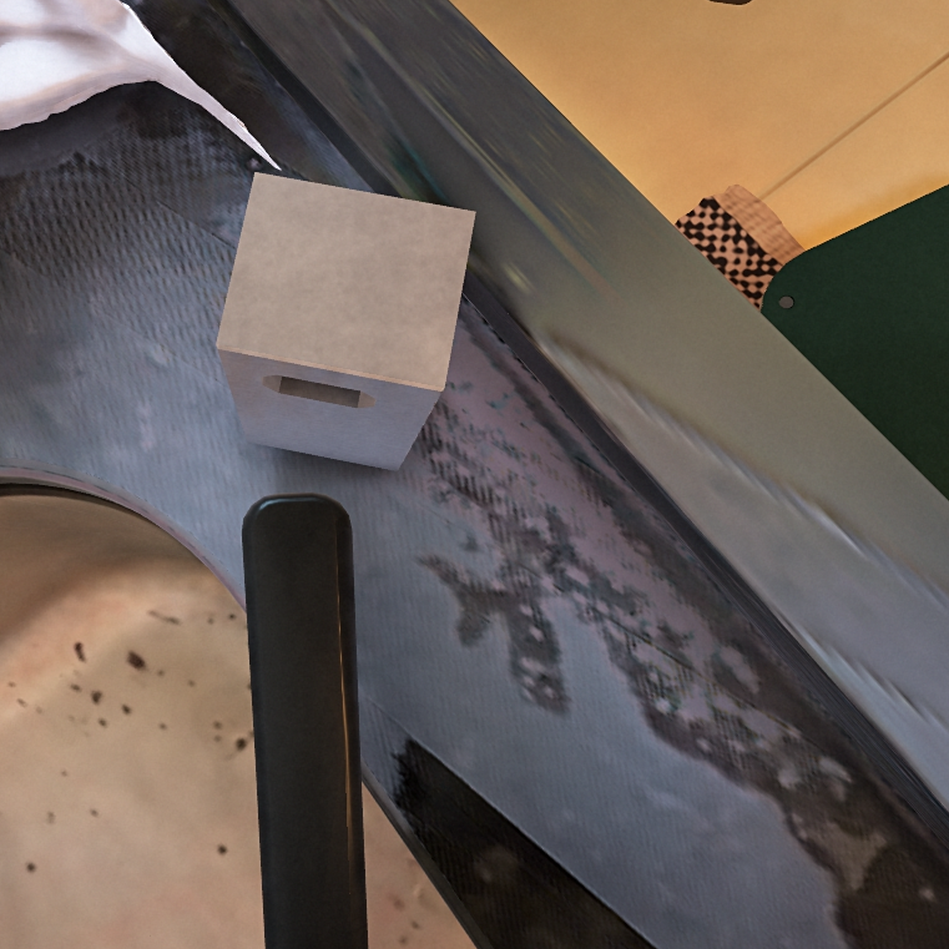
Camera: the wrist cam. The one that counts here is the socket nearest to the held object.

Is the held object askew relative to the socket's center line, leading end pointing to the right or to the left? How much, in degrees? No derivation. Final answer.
left, 14 deg
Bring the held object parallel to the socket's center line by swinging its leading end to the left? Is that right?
no
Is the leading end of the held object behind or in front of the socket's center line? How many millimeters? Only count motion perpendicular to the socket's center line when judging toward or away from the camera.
behind, 0.5 mm
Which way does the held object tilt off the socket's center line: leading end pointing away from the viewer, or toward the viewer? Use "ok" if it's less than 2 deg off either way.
away
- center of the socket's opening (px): x=318, y=392
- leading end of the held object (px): x=294, y=495
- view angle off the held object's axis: 79 deg
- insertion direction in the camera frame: [0.20, -0.96, 0.19]
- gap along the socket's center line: 17.7 mm
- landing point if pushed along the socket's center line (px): x=315, y=392
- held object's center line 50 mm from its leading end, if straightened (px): x=229, y=812
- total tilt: 14 deg
